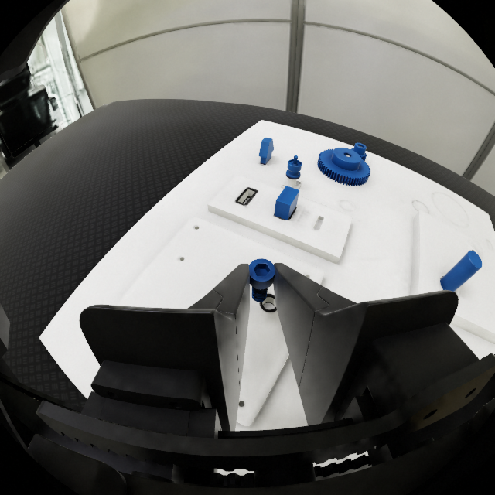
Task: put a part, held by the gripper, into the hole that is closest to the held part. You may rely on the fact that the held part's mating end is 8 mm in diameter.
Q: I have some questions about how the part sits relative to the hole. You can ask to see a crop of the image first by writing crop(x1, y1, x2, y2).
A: crop(210, 240, 310, 340)
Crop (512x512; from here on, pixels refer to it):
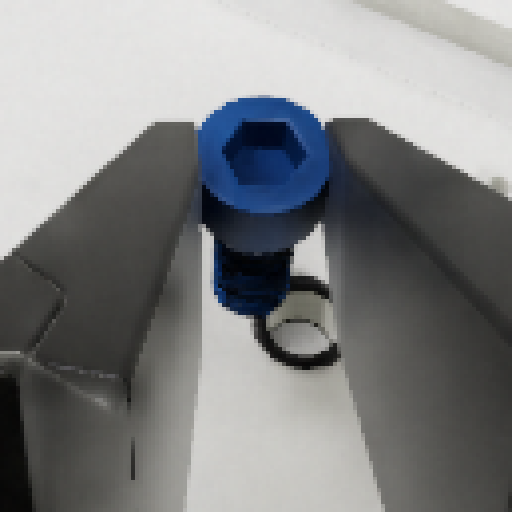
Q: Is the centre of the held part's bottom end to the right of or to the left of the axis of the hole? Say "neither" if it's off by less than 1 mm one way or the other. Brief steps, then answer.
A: Leading end at [250, 286], hole at [304, 322]
Gap along the axis ≈ 15.0 mm
Pushed straight in, it lands at [244, 340]
Its miss has a component of 56.4 px left
Scale that way ≈ 8.41 px/mm
Offset = 56.4 / 8.41 = 6.7 mm
Final answer: left
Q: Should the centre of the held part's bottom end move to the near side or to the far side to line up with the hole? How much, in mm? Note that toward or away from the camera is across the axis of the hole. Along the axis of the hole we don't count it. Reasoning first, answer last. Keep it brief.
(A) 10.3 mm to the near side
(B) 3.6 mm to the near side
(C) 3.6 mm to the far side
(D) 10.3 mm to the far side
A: Leading end at [250, 286], hole at [304, 322]
Gap along the axis ≈ 15.0 mm
Pushed straight in, it lands at [244, 340]
Its miss has a component of 27.0 px to the near side
Scale that way ≈ 7.58 px/mm
Offset = 27.0 / 7.58 = 3.6 mm
Final answer: C
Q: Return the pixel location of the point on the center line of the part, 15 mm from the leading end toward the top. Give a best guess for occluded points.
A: [256, 220]
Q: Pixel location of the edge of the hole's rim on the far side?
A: [309, 289]
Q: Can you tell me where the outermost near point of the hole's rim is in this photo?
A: [299, 355]
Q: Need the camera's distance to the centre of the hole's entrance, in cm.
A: 14.7 cm
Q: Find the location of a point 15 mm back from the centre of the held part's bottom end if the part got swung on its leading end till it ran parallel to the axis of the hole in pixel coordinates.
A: [257, 219]
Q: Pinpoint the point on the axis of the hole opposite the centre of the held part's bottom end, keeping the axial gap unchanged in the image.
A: [315, 266]
